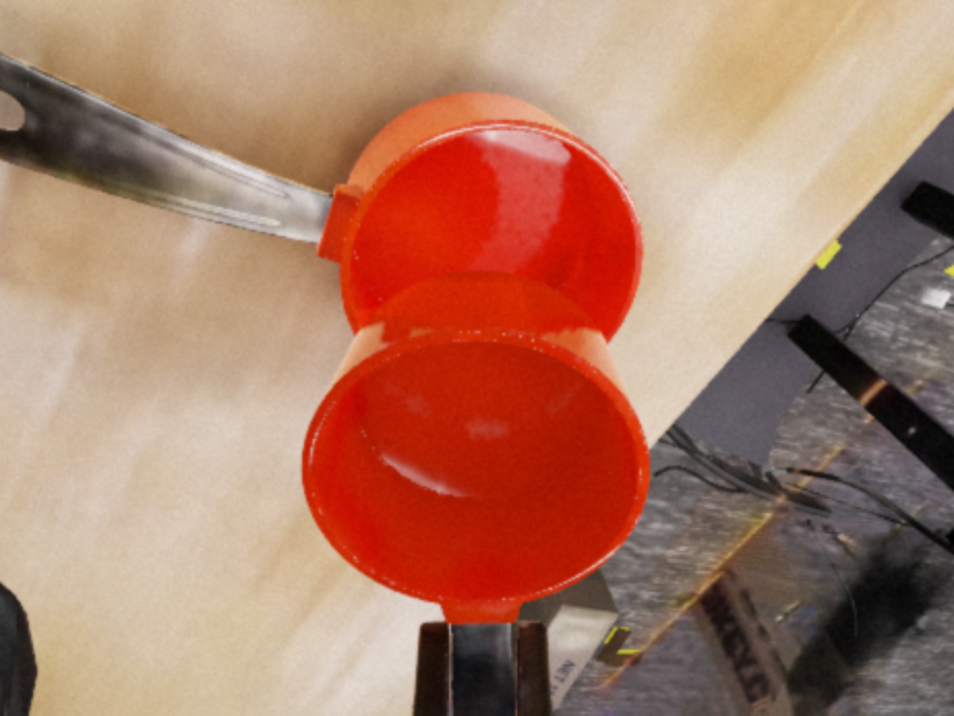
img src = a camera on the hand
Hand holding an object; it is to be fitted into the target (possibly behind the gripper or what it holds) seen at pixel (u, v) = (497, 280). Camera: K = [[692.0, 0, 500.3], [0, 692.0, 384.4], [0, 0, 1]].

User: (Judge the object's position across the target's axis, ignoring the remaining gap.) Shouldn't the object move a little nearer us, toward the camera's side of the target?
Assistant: Yes

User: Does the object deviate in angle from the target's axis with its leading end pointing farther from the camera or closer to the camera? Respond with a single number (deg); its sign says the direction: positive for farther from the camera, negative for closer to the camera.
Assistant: +8

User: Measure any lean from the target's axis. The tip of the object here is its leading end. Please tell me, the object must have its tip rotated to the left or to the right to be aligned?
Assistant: To the left.
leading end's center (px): [480, 395]
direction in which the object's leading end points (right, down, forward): [-0.01, -0.49, 0.87]
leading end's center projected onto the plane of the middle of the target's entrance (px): [463, 342]
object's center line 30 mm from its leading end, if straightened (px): [510, 487]
